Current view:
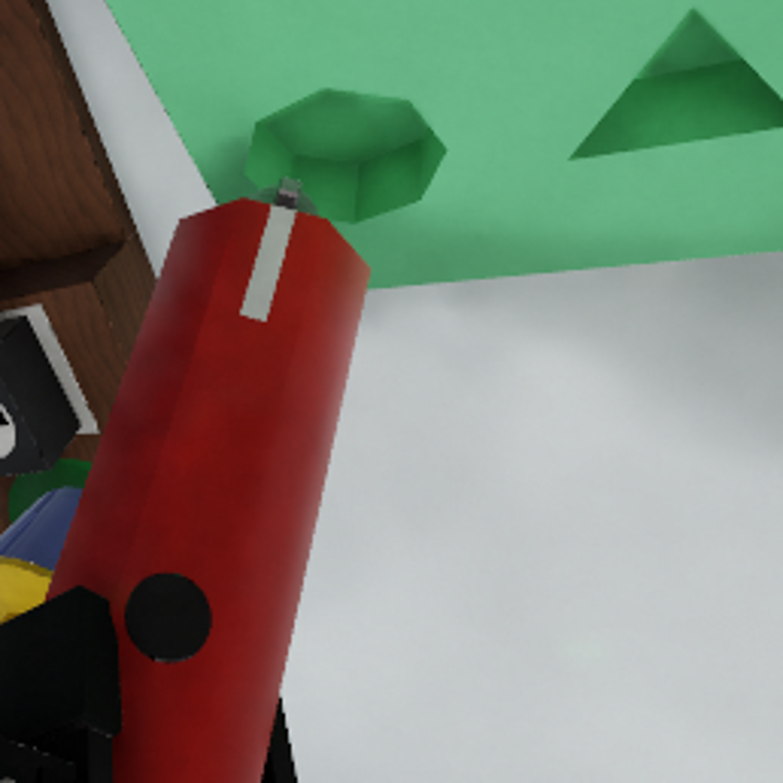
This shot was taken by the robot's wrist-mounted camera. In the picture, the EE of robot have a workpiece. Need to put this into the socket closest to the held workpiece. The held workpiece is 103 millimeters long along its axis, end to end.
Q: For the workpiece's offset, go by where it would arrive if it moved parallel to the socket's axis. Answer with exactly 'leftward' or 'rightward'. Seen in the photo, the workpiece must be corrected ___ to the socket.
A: rightward
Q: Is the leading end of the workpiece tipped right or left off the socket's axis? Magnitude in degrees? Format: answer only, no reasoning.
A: Right, 7°
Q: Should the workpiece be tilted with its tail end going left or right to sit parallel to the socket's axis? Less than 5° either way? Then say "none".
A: Right
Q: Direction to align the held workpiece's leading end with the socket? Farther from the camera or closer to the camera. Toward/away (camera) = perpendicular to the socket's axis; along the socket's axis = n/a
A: Farther
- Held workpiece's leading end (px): [284, 201]
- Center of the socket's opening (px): [340, 162]
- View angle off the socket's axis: 47°
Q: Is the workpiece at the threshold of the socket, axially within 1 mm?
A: No
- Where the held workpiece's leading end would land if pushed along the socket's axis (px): [291, 148]
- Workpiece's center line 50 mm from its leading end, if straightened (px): [254, 441]
